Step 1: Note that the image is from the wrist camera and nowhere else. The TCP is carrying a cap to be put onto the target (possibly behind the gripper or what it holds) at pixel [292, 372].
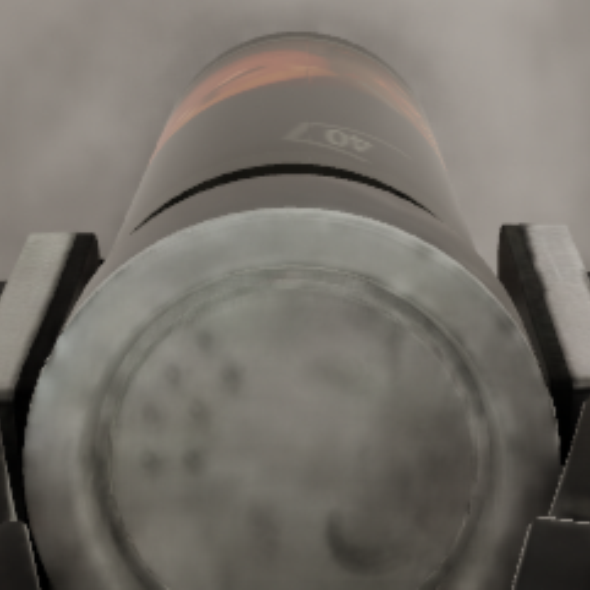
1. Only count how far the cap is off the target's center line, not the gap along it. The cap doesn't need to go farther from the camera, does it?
Yes, it does.

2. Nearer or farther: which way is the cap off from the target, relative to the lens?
Nearer
